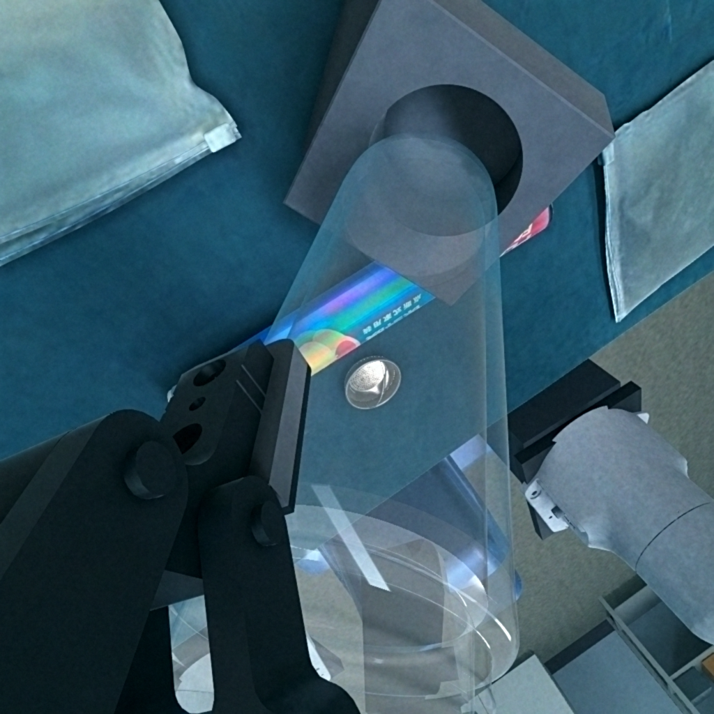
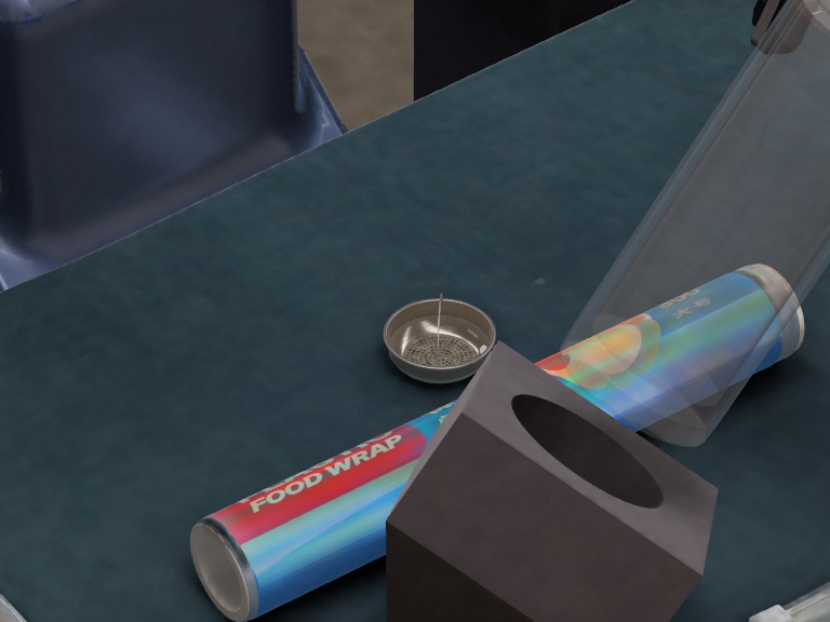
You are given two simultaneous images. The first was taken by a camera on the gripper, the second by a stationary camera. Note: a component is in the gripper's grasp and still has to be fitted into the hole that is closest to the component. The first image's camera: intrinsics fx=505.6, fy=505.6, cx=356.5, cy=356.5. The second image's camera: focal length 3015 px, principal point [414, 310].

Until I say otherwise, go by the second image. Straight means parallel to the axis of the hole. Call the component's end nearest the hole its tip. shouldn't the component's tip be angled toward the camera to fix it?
yes
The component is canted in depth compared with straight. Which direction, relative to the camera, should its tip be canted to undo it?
Toward the camera
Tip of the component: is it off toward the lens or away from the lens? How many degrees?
Away from the lens, 4°
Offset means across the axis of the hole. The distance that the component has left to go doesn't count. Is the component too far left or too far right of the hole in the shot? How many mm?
Right, 1 mm
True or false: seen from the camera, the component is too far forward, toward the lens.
False
